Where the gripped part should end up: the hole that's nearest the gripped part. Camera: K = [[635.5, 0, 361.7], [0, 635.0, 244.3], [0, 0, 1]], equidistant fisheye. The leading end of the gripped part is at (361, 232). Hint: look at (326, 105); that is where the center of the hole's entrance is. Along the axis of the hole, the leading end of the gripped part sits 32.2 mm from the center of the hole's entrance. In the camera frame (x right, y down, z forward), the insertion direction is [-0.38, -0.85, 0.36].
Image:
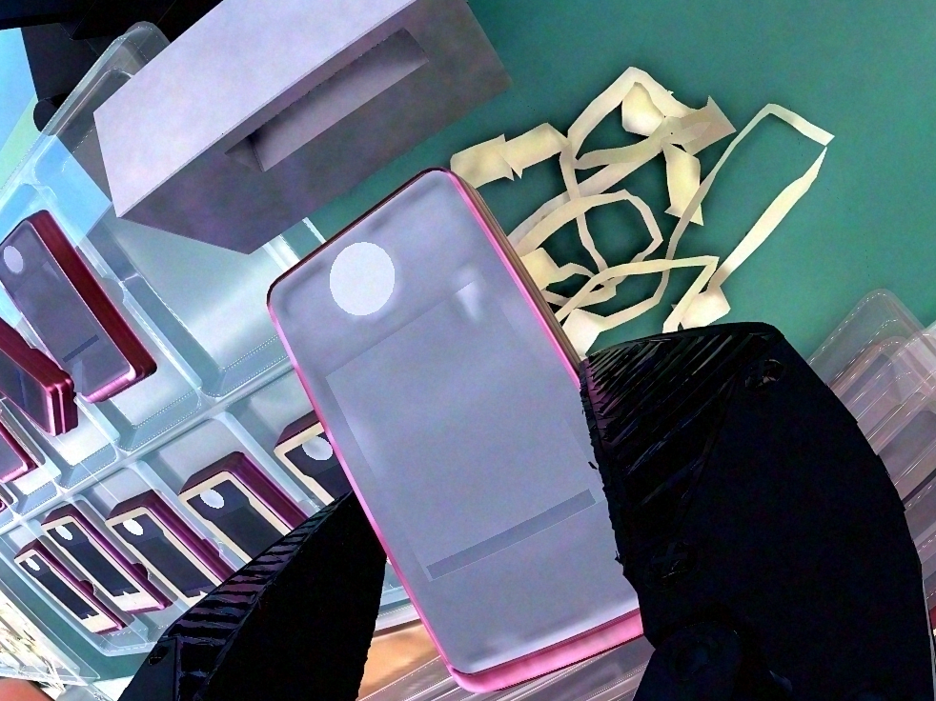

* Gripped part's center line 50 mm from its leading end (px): (469, 431)
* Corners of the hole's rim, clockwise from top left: (222, 154), (404, 26), (431, 59), (262, 173)
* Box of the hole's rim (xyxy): [222, 26, 431, 173]
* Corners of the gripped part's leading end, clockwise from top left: (262, 286), (433, 158), (460, 178), (302, 291)
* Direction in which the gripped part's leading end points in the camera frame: [-0.44, -0.82, 0.37]
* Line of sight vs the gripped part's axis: 67°
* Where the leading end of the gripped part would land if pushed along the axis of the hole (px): (311, 122)
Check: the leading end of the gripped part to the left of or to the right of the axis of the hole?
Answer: Left
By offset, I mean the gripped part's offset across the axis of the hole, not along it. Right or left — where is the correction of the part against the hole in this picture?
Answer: Right
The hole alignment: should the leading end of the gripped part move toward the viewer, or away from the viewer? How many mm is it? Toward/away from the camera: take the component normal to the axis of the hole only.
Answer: Toward, 4.0 mm
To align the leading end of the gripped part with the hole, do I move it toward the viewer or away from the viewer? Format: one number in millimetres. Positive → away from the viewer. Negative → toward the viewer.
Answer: -4.0
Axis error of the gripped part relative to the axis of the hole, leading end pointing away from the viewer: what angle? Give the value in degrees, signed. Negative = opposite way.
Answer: 0
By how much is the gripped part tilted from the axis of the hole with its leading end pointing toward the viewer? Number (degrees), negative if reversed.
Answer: 0
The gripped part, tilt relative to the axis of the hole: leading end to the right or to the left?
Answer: Left
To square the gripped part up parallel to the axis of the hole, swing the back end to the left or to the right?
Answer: Left
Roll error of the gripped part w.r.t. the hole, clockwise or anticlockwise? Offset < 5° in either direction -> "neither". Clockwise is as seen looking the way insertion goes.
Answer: neither
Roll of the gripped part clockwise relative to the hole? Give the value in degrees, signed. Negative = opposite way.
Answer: -2
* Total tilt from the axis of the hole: 4°
